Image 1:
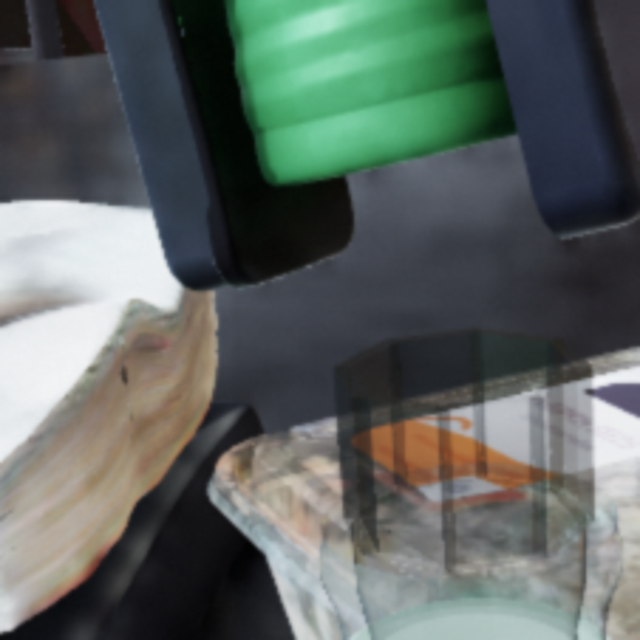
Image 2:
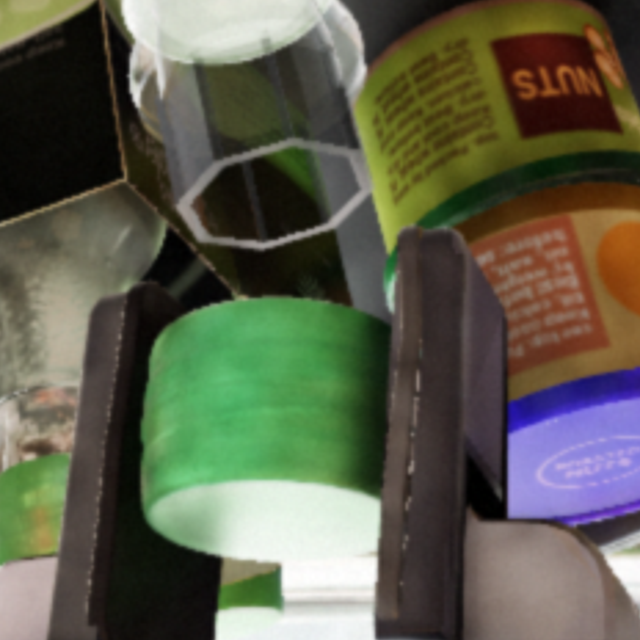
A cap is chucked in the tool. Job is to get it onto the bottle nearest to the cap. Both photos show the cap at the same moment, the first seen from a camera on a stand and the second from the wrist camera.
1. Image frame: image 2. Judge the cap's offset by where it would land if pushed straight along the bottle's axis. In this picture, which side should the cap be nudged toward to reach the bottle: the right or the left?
It should be nudged toward the right.
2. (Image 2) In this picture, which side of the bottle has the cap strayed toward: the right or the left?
It has strayed toward the left.
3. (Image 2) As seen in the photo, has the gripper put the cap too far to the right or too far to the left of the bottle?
It has put it too far to the left.
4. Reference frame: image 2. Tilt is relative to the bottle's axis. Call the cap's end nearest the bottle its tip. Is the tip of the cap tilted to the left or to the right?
The tip is tilted to the right.
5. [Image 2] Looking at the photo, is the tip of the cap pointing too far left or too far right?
It's pointing too far right.
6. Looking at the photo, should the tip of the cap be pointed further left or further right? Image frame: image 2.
It should be pointed further left.
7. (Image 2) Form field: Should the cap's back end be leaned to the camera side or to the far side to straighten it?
The back end should be leaned 1.6° to the far side.
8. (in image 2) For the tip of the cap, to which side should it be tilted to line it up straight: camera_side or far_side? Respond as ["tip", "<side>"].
["tip", "camera_side"]
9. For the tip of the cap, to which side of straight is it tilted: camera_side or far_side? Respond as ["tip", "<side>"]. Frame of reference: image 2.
["tip", "far_side"]
